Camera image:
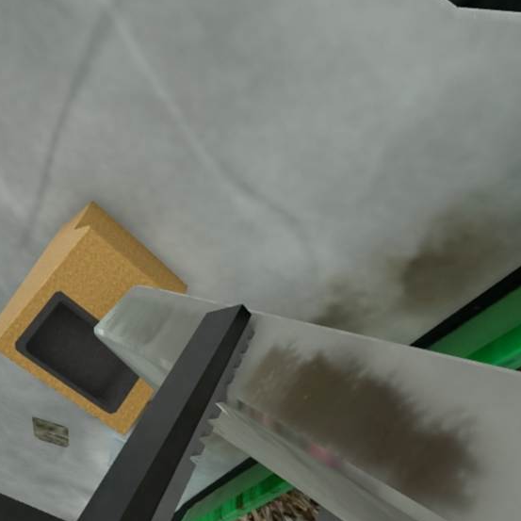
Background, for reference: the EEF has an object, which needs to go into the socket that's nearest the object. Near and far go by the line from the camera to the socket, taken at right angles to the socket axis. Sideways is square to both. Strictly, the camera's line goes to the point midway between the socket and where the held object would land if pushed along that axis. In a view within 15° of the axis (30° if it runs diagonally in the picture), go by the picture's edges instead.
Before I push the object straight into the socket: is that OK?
Not yet. Swing the object's tail end 4° toward the top of the picture, pivoting on its leading end. Turn it 6° anticlockwise, as seen from its tail end. Shift the object 14.8 mm toward the bottom of the picture and 8.6 mm toward the viewer. Then slide it straight in.
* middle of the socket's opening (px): (86,354)
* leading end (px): (147,342)
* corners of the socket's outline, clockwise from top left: (61,298), (142,359), (109,408), (22,348)
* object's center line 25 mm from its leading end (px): (171,354)
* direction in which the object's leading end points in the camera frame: [-0.46, -0.02, 0.89]
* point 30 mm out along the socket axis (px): (106,364)
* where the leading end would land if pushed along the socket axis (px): (113,332)
